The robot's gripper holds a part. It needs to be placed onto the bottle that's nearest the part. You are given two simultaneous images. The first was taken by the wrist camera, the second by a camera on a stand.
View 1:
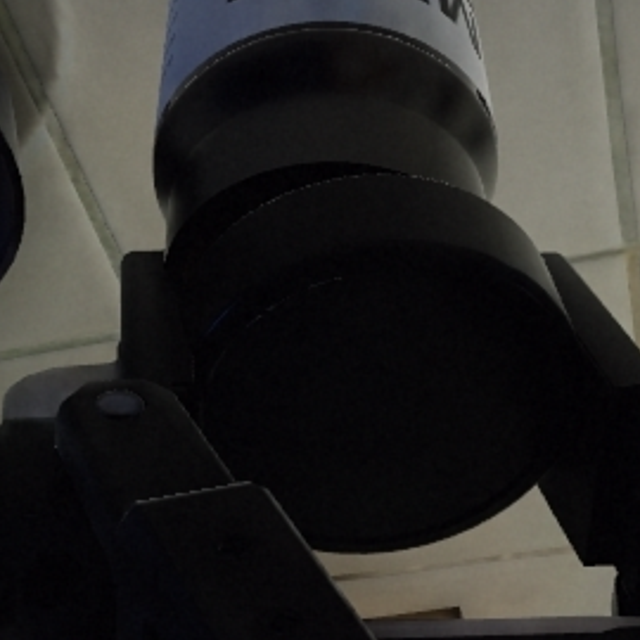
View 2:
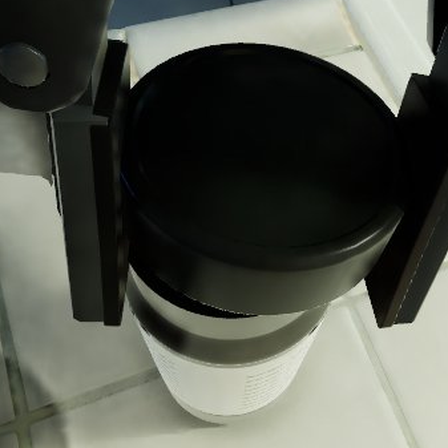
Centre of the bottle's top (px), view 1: (327, 289)
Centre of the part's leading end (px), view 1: (362, 335)
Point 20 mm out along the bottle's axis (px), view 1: (331, 420)
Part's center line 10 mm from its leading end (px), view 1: (375, 392)
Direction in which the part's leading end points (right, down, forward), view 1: [-0.05, -0.57, 0.82]
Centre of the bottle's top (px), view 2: (234, 208)
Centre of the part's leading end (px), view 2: (259, 193)
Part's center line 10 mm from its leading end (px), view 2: (267, 153)
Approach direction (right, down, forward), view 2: [-0.13, 0.48, 0.87]
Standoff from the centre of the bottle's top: 0.0065 m
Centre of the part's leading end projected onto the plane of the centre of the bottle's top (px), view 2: (257, 212)
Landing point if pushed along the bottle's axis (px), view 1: (359, 295)
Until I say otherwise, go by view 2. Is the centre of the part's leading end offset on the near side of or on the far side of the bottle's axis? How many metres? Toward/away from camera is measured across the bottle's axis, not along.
0.0004 m to the near side
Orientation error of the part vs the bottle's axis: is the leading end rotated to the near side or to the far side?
Near side
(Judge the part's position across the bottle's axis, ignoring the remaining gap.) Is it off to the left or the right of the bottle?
right
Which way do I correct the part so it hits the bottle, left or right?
left
